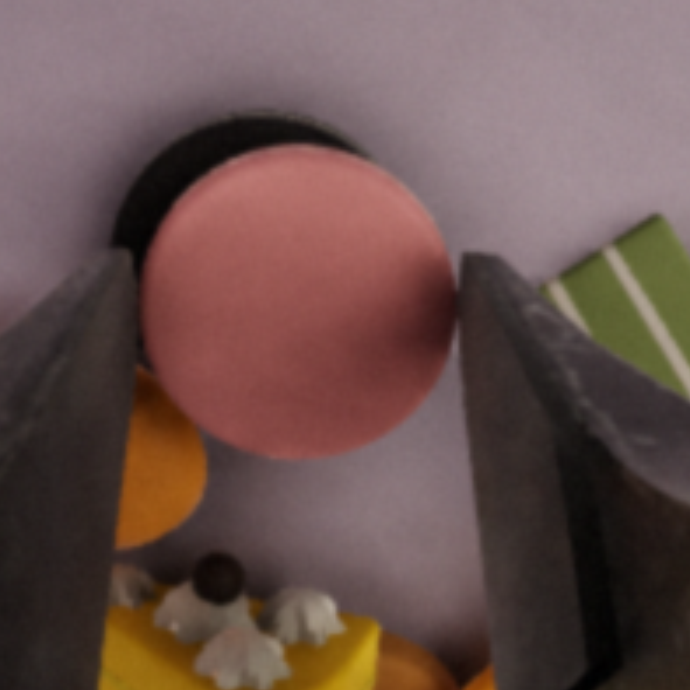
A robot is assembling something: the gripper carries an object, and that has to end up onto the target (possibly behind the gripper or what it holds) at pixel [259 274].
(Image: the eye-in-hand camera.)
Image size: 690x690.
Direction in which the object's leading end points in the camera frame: [0.03, -0.20, 0.98]
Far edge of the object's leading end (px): (270, 431)
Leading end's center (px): (298, 294)
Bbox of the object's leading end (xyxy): [149, 144, 449, 433]
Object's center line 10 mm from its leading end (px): (297, 312)
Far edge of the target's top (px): (232, 412)
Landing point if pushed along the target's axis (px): (300, 282)
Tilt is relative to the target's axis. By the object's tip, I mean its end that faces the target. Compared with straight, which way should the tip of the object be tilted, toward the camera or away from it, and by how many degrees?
Toward the camera, 4°
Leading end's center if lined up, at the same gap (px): (256, 285)
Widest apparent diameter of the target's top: 308 px
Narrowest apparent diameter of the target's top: 287 px
